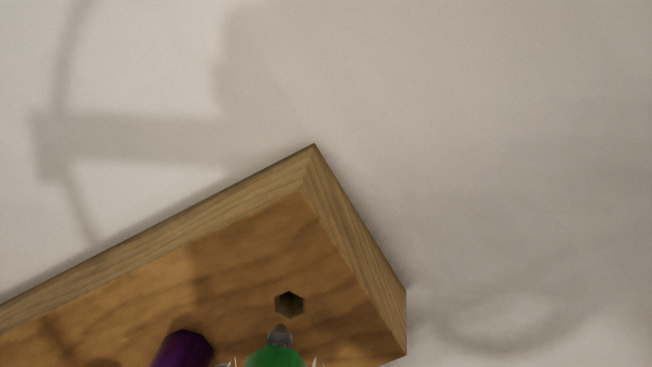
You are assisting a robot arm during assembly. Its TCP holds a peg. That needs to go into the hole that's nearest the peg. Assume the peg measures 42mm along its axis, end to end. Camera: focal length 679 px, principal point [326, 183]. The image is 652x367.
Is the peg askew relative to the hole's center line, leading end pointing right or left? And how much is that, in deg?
Left, 4 deg
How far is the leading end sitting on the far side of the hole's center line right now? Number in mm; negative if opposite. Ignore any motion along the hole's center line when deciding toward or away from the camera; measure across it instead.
-2.9
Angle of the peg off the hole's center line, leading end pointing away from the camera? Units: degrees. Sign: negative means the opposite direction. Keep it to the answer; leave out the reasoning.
9
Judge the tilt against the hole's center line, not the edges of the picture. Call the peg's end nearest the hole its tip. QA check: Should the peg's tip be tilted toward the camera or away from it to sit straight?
The tip should be tilted 9° toward the camera.
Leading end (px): [281, 326]
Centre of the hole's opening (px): [289, 305]
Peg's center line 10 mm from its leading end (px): [277, 355]
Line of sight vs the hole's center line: 36 deg
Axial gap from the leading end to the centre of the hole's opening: 11.0 mm
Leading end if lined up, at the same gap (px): [280, 339]
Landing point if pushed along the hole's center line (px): [289, 294]
